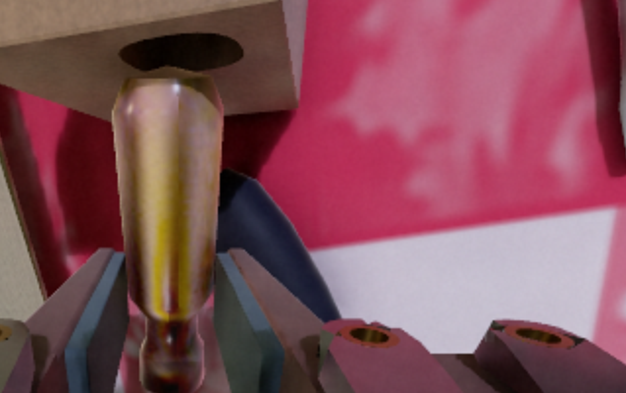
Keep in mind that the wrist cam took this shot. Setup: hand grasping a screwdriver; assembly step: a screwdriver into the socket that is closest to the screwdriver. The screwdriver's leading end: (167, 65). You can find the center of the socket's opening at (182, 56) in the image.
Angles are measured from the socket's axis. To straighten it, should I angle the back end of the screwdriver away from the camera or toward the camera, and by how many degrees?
Toward the camera, 13 degrees
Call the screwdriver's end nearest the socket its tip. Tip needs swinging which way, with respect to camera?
Away from the camera.
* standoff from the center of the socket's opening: 1.1 mm
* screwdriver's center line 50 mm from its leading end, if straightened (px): (173, 308)
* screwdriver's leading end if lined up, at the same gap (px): (182, 62)
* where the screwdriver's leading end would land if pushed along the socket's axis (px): (167, 59)
